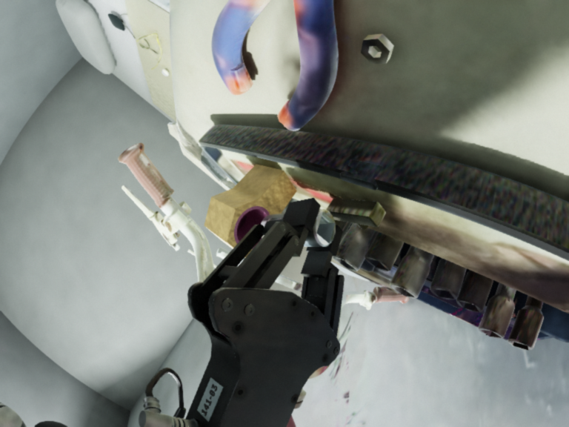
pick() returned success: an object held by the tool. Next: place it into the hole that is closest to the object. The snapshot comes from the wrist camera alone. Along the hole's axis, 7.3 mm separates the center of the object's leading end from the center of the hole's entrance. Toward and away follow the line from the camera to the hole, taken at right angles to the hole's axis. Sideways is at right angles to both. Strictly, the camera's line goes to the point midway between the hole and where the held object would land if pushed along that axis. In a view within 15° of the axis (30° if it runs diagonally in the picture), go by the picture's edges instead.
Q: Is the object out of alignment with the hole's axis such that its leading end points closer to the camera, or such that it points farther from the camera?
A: farther
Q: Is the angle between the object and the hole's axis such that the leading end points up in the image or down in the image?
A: down
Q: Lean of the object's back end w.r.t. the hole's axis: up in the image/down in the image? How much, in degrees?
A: up, 19 degrees
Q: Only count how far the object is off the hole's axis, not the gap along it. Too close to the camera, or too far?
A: Too far.
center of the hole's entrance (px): (253, 228)
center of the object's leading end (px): (271, 230)
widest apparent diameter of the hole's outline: 40 px
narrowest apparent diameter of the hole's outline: 29 px
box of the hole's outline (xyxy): [236, 209, 269, 246]
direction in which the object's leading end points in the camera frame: [-0.70, 0.07, 0.71]
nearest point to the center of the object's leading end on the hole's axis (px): (260, 232)
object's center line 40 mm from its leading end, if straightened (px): (316, 253)
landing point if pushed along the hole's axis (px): (264, 226)
